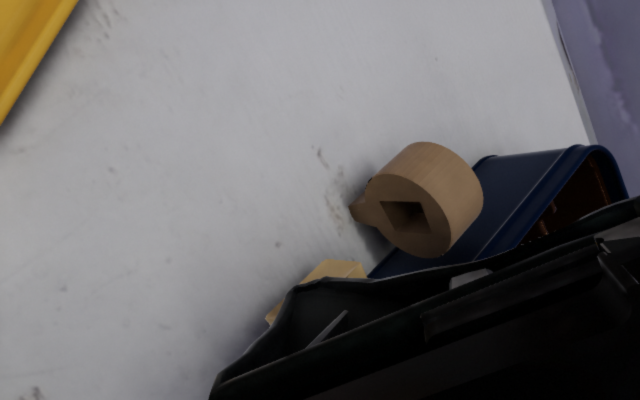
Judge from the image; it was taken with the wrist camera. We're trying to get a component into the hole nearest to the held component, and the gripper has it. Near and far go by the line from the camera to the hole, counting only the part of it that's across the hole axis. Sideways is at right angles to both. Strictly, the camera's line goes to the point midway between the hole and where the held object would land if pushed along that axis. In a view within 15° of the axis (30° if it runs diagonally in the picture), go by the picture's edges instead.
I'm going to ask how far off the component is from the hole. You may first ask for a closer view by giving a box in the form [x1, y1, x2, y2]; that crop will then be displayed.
[280, 150, 460, 330]
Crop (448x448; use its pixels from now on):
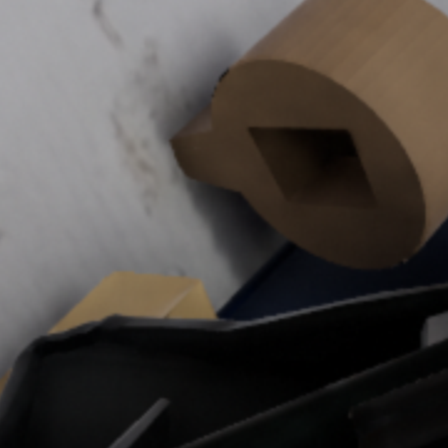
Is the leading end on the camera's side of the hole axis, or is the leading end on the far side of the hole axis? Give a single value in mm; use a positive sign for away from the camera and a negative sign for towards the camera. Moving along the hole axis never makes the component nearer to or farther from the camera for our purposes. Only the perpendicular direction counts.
10
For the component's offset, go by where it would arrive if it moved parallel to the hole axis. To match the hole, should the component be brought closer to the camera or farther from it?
Closer
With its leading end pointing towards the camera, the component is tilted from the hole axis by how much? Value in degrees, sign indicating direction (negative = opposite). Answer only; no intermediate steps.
-0.7
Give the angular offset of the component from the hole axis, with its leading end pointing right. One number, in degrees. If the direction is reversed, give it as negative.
-0.5
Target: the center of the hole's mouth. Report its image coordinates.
(313, 167)
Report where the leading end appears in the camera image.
(177, 309)
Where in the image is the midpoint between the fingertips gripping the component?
(151, 387)
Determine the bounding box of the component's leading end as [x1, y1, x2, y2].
[118, 268, 237, 350]
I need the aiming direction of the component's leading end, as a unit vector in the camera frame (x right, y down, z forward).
[0.63, -0.56, 0.53]
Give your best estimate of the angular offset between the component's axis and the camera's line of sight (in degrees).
60.5
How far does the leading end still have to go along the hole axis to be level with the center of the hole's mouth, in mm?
31 mm
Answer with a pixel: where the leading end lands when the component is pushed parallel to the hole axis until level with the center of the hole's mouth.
(290, 194)
